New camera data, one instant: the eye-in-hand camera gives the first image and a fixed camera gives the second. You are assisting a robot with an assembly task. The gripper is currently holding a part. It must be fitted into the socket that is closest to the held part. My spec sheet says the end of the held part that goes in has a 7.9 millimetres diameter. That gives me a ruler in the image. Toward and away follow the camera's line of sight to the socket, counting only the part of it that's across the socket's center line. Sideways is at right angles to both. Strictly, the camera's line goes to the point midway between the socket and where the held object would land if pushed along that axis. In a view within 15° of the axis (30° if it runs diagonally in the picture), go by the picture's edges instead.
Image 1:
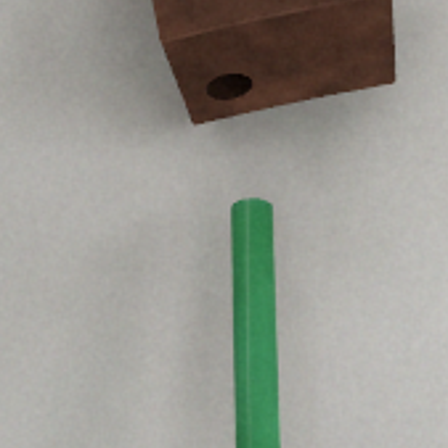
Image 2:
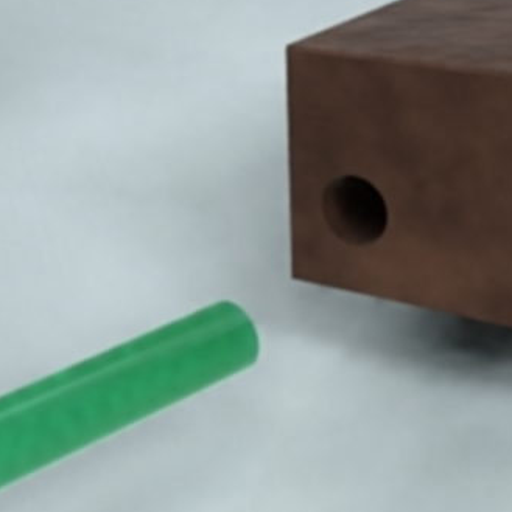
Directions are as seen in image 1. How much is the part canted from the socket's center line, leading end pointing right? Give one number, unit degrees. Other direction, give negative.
9
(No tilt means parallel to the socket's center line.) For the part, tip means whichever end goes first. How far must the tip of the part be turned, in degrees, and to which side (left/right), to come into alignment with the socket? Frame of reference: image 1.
9 degrees, left
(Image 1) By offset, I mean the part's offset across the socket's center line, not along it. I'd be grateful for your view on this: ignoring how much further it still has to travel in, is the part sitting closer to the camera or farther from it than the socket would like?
farther
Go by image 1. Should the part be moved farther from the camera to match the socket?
No
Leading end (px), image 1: (251, 208)
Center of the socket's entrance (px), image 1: (229, 87)
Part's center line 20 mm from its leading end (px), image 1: (254, 305)
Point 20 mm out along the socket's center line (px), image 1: (248, 172)
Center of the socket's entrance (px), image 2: (354, 210)
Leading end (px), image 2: (231, 335)
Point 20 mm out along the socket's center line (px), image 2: (259, 267)
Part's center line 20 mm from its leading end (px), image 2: (88, 402)
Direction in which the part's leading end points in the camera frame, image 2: [0.68, -0.23, 0.70]
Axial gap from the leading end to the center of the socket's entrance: 24.1 mm
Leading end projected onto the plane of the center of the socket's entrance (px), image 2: (347, 261)
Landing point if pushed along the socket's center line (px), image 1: (229, 106)
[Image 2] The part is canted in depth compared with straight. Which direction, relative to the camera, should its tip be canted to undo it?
Away from the camera
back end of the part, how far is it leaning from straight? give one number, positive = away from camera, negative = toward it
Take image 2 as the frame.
+7°
